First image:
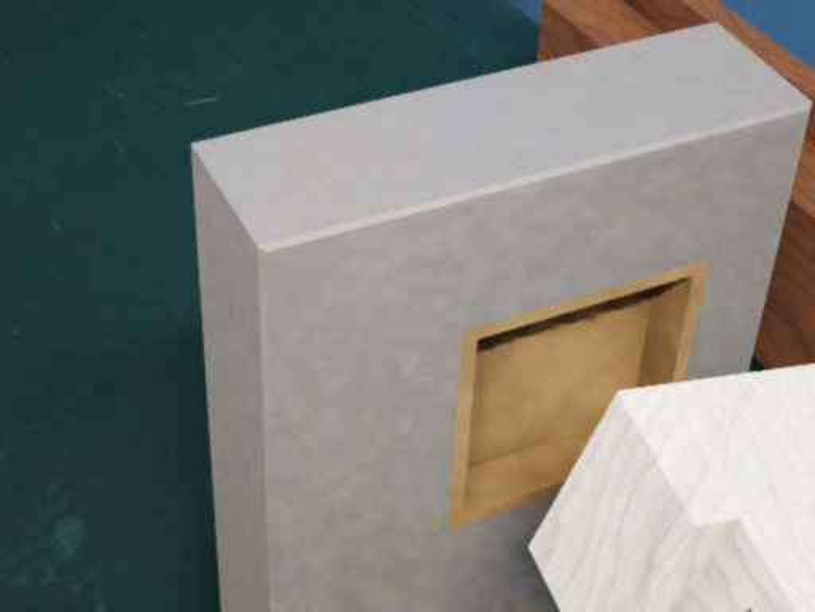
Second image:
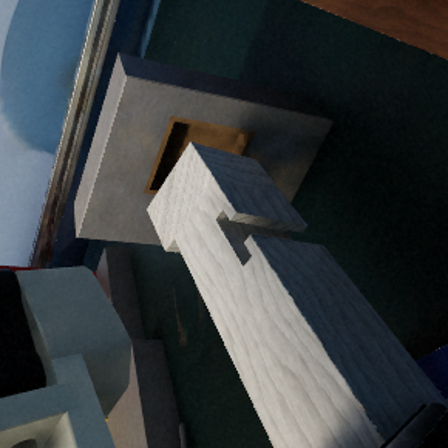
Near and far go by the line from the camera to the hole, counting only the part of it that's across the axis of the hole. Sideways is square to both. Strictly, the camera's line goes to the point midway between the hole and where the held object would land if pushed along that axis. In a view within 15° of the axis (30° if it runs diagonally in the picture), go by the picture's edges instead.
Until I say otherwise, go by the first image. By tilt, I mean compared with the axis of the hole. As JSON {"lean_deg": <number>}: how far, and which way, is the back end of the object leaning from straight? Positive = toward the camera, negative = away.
{"lean_deg": -6}
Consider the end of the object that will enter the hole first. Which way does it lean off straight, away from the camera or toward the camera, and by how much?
Toward the camera, 6°
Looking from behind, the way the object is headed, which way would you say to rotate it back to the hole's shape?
Counterclockwise.
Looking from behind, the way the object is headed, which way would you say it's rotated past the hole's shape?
Clockwise.
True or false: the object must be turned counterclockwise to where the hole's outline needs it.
True
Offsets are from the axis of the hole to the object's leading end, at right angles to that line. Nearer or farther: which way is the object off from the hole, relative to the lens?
Nearer
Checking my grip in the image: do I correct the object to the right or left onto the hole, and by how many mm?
Left, 6.9 mm
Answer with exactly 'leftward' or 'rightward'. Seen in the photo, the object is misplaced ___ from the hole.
rightward
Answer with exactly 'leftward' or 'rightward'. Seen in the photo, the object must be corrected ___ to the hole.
leftward
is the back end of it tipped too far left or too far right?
left
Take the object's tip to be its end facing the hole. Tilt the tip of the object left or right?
Left
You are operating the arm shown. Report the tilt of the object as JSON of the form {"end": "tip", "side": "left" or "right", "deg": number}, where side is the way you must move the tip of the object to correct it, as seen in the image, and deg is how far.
{"end": "tip", "side": "left", "deg": 8}
